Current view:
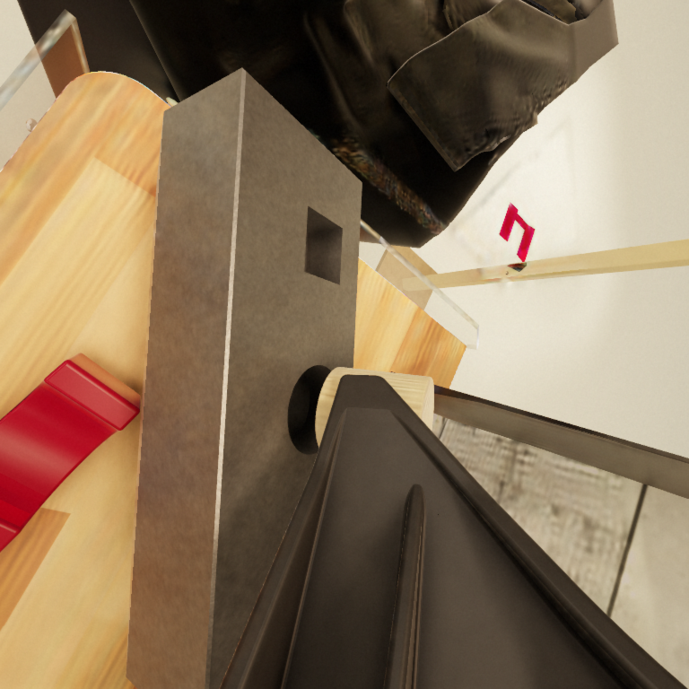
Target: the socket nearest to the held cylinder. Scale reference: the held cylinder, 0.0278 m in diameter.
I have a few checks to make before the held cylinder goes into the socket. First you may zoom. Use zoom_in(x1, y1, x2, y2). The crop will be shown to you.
zoom_in(240, 260, 480, 500)
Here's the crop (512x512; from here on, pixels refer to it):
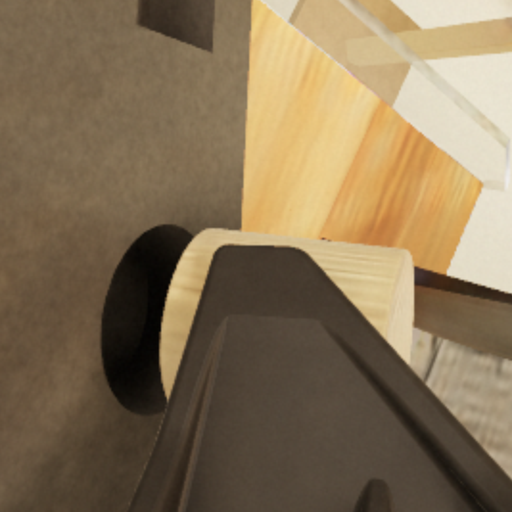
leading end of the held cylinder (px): [199, 320]
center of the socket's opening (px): [163, 318]
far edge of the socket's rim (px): [211, 325]
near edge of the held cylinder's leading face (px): [161, 314]
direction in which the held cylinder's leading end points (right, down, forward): [-0.93, -0.08, 0.36]
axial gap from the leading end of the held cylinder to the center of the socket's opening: 5.4 mm
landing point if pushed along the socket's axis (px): [170, 315]

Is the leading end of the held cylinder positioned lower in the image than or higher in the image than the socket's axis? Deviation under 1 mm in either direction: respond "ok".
ok

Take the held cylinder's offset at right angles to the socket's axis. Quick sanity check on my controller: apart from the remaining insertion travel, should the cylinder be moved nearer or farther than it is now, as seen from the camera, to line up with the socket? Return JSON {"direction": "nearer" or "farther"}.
{"direction": "nearer"}

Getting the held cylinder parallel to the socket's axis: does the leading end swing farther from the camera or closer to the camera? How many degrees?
farther, 10°

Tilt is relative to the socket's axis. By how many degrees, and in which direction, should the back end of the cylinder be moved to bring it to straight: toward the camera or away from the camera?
10°, toward the camera
